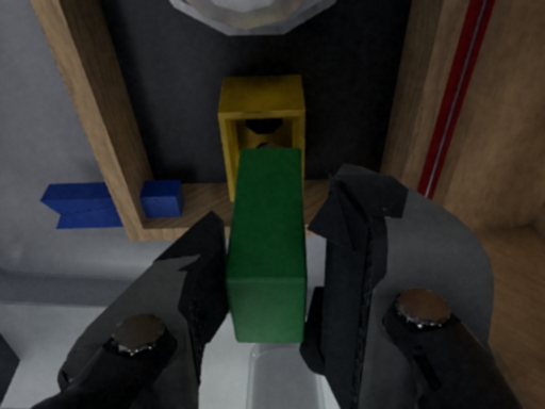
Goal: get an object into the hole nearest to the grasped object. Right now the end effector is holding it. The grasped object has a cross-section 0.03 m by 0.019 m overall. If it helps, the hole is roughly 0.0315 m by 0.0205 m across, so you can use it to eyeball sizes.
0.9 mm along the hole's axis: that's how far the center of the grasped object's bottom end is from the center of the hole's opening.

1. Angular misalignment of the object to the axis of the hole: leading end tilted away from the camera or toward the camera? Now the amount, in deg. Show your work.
If it were straight, the object would be seen about 39° from end-on
It's seen about 39° from end-on
Its back end leans 39 - 39 = 0°
=> 0°

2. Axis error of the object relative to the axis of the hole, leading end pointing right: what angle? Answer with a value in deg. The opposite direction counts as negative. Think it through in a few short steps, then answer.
Leading end at (272, 167)
50 mm back along its center line: (268, 292)
If it were straight, that would be at (273, 291)
The difference has a component of 5.6 px left
At about 3.91 px/mm, that's 5.6 / 3.91 = 1.4 mm
Its back end leans asin(1.4 / 50) = 2° that way, so its leading end points right
=> 2

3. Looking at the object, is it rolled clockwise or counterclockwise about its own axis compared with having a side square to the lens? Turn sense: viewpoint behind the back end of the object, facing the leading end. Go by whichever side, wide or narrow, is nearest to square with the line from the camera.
Counterclockwise

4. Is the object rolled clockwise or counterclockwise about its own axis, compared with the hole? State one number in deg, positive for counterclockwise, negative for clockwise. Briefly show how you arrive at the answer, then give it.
Across its leading end, its midline runs from (257, 167) to (286, 167)
Matched to the hole, that would run from (257, 167) to (286, 167)
So it's rolled about 0°
=> 0

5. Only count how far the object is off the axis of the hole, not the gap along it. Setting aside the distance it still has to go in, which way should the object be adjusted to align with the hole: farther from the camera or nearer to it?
Nearer

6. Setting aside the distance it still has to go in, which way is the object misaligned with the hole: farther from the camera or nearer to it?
Farther

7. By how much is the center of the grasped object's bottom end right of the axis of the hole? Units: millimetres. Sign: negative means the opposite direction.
2.6

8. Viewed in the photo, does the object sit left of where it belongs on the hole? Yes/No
No

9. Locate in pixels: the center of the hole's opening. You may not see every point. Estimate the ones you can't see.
(264, 160)

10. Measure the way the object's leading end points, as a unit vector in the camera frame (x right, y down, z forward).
[0.02, -0.70, 0.71]

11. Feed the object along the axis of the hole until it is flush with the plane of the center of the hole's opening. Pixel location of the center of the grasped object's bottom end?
(272, 165)
